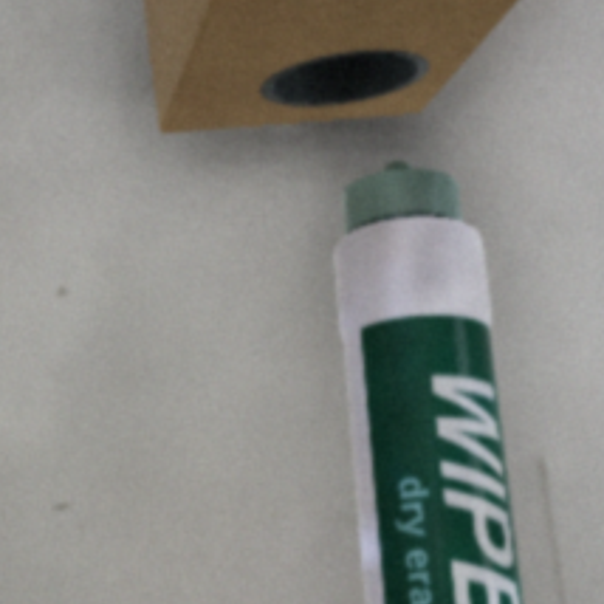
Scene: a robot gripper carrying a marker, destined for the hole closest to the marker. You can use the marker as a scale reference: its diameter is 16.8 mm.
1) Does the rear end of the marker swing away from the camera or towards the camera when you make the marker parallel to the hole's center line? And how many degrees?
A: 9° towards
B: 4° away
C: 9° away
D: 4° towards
C
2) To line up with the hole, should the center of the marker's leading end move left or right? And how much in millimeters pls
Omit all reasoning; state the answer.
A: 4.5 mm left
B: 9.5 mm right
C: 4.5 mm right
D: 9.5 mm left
A
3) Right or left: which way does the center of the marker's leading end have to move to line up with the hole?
left
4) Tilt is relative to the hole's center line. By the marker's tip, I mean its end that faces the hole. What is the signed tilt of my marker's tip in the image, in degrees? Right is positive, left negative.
3°
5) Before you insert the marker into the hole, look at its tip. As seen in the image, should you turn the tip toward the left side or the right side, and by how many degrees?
The left side, 3 degrees
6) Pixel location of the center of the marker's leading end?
[396, 161]
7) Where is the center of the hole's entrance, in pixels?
[344, 79]
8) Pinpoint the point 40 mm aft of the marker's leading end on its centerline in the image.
[432, 506]
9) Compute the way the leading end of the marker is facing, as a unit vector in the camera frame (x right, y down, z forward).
[-0.06, -0.91, 0.42]
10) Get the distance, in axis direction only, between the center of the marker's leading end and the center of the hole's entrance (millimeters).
10.7 mm
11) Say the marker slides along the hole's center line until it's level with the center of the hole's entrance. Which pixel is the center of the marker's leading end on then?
[382, 73]
